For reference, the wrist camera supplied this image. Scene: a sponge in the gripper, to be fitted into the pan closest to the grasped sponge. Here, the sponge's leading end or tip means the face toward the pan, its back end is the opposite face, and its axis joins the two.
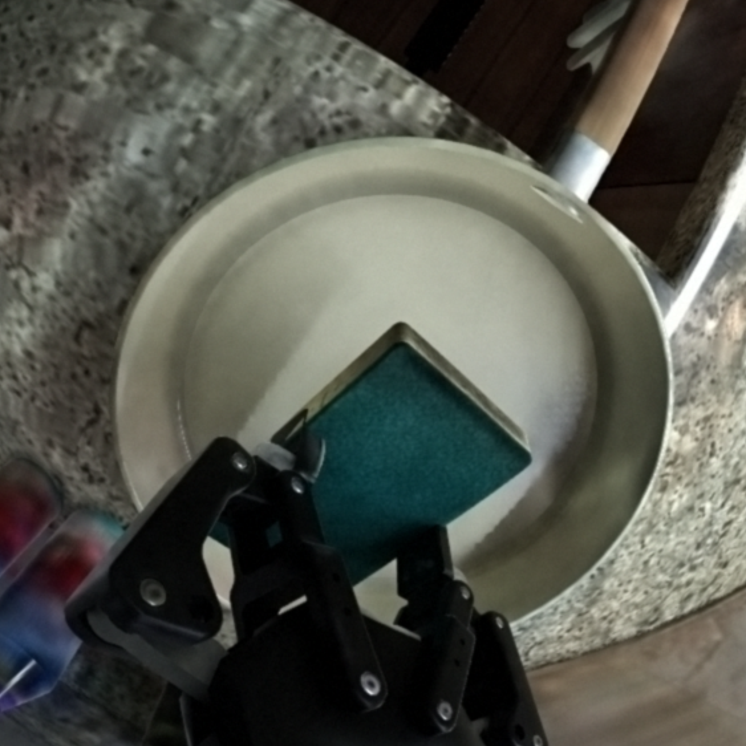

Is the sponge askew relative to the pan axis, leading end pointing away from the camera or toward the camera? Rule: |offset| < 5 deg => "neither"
toward

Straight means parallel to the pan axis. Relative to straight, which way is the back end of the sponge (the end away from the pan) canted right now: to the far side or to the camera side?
Far side

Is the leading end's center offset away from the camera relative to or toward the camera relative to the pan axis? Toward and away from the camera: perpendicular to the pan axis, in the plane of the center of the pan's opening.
toward

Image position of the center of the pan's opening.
(397, 462)

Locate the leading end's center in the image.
(363, 470)

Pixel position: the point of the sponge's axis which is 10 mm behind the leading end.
(363, 487)

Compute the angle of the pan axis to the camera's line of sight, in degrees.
30

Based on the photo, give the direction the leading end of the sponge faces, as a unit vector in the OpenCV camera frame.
[0.01, -0.33, 0.95]

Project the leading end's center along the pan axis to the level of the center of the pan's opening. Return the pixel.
(364, 435)
